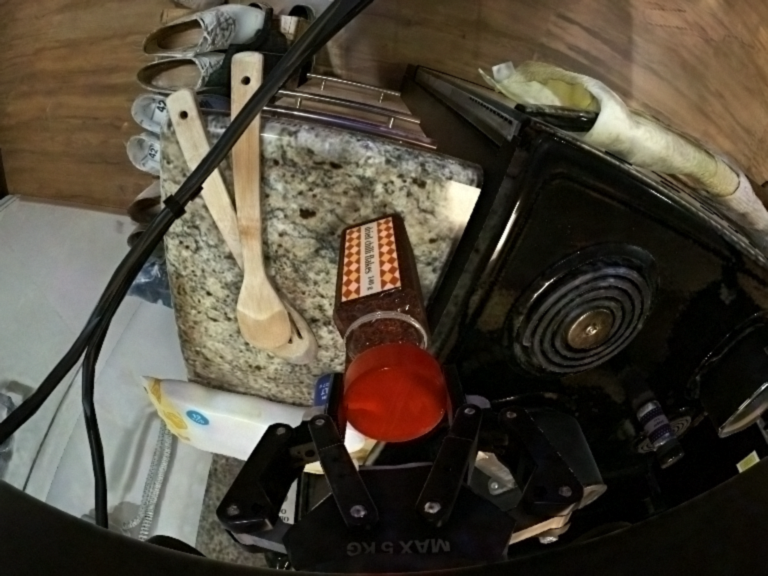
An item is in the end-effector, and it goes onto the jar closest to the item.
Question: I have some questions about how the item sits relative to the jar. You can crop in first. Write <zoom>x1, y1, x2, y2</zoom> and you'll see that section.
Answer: <zoom>290, 270, 480, 460</zoom>
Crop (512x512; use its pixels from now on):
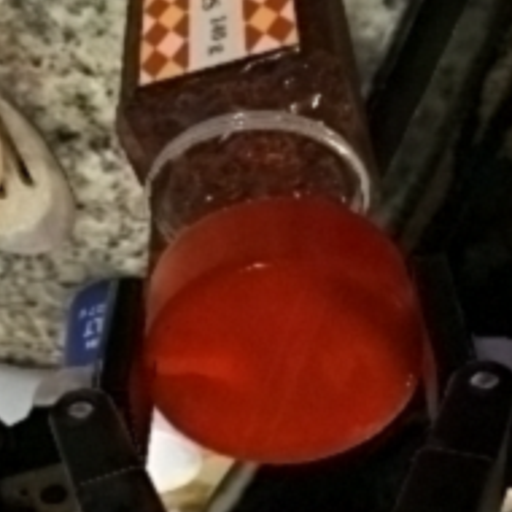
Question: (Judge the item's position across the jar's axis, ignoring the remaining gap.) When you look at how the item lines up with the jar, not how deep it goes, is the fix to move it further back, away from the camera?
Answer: Yes
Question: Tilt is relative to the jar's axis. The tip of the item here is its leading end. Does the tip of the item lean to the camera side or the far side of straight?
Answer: It leans to the far side, by 16.3°.
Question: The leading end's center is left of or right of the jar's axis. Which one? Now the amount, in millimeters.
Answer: Right, 3.4 mm
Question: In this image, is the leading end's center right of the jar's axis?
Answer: Yes
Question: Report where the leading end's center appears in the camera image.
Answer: (279, 306)
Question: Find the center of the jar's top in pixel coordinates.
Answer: (261, 271)
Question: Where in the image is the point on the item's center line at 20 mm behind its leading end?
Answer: (283, 366)
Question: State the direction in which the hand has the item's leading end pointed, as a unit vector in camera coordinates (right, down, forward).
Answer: [-0.02, -0.37, 0.93]
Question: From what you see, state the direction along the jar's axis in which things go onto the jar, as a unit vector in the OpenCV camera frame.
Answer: [-0.05, -0.62, 0.79]
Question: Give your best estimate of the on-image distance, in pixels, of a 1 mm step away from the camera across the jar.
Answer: 2.8
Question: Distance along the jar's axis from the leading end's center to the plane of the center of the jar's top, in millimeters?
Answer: 11.6 mm
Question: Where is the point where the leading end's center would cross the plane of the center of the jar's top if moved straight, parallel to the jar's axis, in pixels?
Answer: (276, 264)
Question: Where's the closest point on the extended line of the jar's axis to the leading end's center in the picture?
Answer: (263, 313)
